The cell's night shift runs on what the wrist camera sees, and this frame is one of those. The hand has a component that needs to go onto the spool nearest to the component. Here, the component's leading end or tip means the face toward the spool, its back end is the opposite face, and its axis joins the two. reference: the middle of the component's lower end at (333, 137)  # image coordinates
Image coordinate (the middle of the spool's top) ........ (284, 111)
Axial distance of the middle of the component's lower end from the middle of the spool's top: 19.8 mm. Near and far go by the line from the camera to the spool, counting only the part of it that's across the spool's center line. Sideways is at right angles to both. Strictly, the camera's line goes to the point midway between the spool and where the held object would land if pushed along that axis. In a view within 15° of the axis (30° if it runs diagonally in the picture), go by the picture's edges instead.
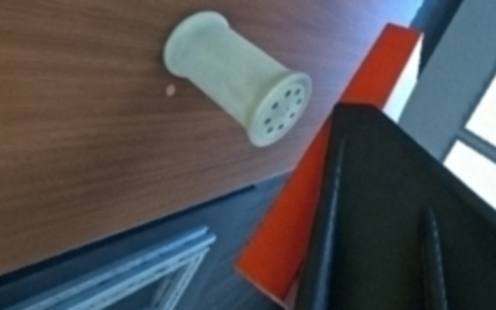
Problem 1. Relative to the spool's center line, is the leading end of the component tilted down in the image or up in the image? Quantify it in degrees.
down, 11°
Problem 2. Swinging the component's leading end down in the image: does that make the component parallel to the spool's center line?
no
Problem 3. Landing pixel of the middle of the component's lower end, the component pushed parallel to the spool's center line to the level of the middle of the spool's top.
(288, 103)
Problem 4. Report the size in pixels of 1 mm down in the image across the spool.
3.0
